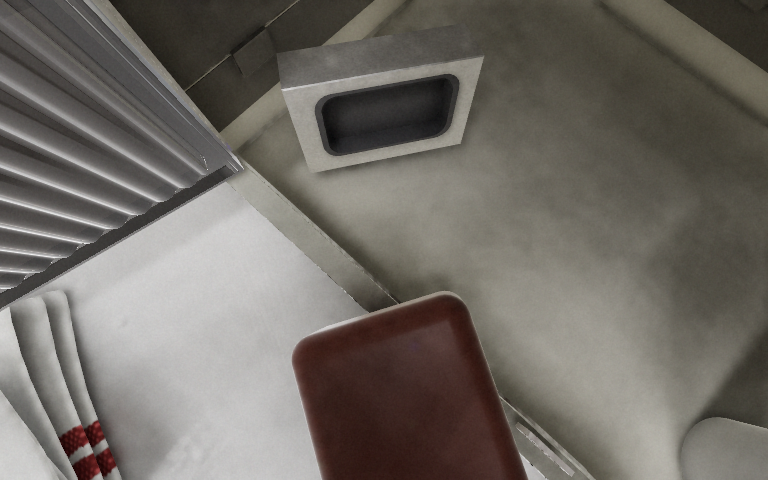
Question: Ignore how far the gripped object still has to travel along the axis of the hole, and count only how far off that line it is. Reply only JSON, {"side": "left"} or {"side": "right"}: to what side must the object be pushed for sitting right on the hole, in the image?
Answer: {"side": "right"}
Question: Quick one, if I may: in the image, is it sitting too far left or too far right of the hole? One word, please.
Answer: left
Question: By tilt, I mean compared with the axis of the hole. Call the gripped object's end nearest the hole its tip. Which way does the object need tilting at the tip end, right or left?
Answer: Right
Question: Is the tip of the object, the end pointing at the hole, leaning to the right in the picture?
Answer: No
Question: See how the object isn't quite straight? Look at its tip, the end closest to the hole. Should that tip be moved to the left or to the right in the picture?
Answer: Right
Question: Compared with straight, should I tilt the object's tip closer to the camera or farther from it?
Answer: Farther from the camera.
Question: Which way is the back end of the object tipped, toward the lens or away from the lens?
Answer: Away from the lens
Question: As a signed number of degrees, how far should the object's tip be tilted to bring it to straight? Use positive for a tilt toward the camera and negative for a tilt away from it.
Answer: -18°
